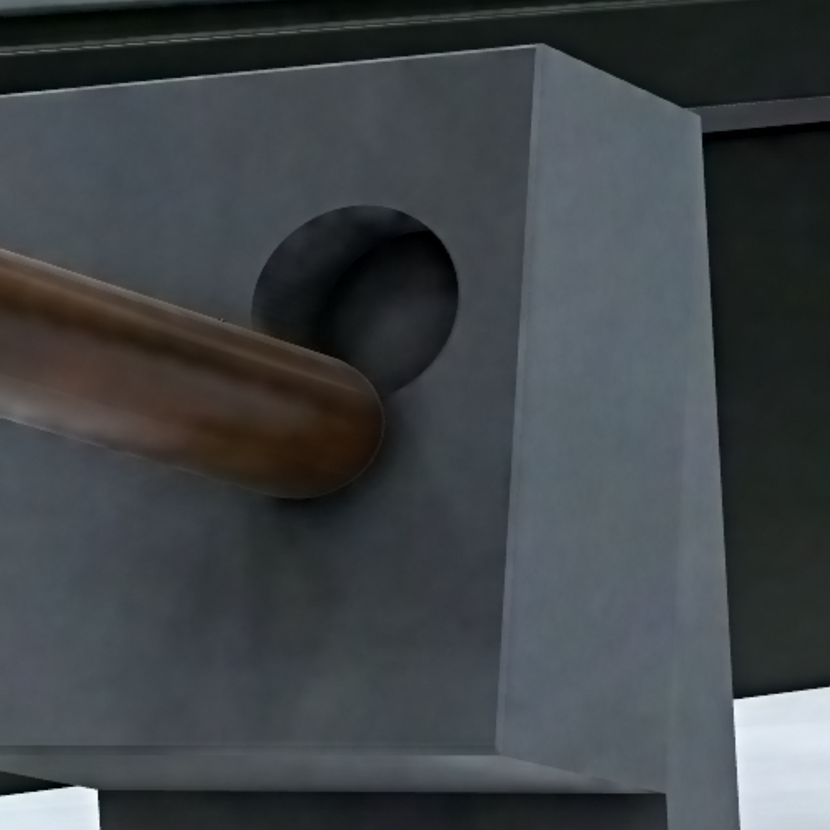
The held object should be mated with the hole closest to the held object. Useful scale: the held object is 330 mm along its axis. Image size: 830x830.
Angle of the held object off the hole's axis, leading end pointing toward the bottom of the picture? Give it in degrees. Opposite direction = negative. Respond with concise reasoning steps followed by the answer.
Leading end at [315, 430]
30 mm back along its center line: [115, 370]
If it were straight, that would be at [111, 366]
The difference has a component of 2.2 px toward the bottom of the picture
At about 12.35 px/mm, that's 2.2 / 12.35 = 0.2 mm
Its back end leans asin(0.2 / 30) = 0° that way
=> 0
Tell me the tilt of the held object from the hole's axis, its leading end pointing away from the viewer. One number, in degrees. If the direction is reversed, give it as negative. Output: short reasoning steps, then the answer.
If it were straight, the held object would be seen about 35° from end-on
It's seen about 34° from end-on
Its back end leans 35 - 34 = 1° toward the viewer, so its leading end points away from the viewer
=> +1
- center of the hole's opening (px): [353, 304]
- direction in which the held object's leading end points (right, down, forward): [0.55, 0.20, 0.81]
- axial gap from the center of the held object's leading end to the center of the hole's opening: 1.4 mm
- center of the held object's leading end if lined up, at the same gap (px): [344, 301]
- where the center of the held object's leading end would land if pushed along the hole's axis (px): [323, 433]
